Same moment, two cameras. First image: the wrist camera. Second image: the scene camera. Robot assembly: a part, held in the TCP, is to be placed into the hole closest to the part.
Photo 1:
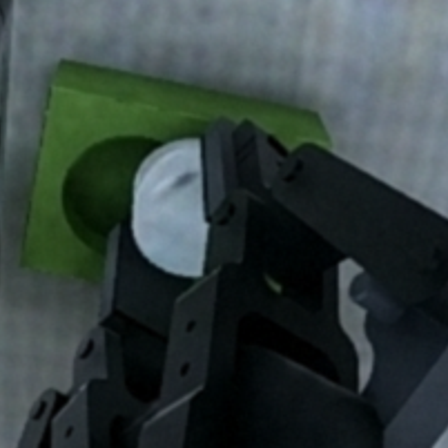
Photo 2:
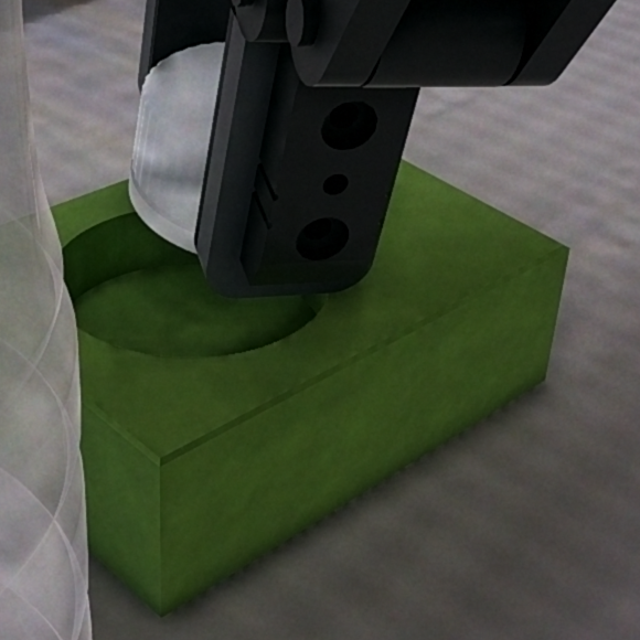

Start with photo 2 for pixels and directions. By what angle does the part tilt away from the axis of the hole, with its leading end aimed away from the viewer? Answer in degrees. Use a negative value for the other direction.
6
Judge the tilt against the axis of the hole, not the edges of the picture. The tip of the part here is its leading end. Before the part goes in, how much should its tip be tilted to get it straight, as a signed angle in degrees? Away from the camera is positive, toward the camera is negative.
-6°
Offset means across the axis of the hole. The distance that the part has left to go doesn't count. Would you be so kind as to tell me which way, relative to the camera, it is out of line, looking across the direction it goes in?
Away from the camera
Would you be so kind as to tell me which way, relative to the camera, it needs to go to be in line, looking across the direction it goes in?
Toward the camera
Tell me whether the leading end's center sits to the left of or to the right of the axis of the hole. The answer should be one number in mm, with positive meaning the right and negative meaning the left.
6.5
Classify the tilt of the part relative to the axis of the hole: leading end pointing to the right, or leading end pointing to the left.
Left
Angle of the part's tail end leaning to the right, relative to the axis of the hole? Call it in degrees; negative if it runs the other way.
6
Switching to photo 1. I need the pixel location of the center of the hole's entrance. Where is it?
(131, 200)
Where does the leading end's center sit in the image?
(195, 191)
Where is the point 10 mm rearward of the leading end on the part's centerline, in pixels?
(196, 214)
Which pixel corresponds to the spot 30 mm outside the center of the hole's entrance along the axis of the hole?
(126, 258)
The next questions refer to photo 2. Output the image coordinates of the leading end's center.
(241, 195)
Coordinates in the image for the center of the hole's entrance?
(191, 275)
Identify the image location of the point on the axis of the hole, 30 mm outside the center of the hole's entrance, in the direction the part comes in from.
(192, 61)
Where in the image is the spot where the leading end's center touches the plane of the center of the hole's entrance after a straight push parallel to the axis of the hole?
(240, 215)
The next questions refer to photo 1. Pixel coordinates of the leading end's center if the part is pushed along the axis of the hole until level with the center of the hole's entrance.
(195, 185)
